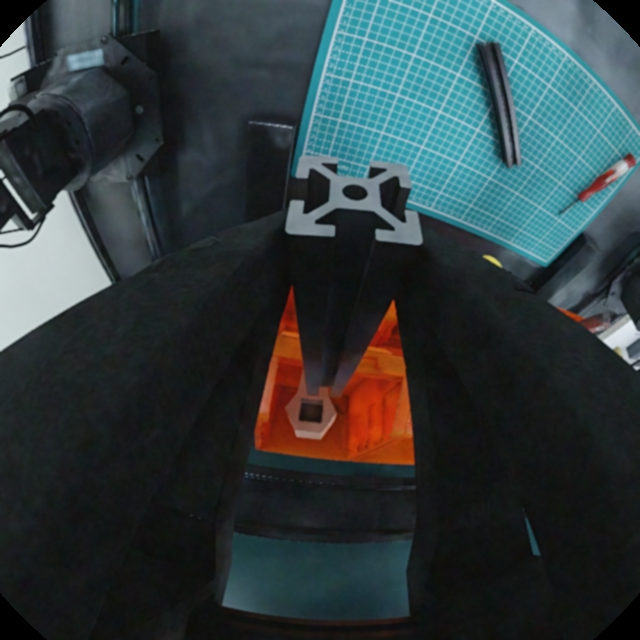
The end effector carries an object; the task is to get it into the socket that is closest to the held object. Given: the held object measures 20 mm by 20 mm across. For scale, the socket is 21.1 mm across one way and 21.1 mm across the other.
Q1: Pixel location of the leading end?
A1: (324, 380)

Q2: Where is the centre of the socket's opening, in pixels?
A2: (310, 410)

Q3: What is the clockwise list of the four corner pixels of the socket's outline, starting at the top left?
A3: (300, 397), (323, 400), (321, 423), (297, 420)

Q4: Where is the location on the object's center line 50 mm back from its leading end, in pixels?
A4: (328, 356)

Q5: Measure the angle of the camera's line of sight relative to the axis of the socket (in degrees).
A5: 14 degrees

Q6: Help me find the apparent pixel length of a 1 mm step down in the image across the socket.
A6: 1.1

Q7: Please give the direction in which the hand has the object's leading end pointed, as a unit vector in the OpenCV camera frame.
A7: [-0.02, 0.41, 0.91]

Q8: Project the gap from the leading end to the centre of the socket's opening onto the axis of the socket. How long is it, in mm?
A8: Hard to tell when looking along the axis: about 67 to 94 mm. A look from the side would settle it.

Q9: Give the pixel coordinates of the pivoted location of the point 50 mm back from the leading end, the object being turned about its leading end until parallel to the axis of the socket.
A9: (329, 342)

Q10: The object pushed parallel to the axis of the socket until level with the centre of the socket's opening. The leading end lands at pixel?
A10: (320, 413)

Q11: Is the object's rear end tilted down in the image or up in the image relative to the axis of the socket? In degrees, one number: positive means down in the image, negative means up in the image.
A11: 8

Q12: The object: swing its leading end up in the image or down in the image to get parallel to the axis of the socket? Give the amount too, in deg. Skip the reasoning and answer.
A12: down, 8 degrees

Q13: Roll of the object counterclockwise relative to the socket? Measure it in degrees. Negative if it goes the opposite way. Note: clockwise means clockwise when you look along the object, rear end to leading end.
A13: 2

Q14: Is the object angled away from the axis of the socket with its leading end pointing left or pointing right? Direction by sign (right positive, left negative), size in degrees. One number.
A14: 0

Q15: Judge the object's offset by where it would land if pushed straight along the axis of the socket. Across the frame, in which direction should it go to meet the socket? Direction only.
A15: left

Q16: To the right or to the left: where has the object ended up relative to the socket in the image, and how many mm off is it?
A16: To the right, 8.8 mm

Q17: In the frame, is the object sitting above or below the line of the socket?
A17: Below

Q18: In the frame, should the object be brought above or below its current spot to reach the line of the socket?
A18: Above
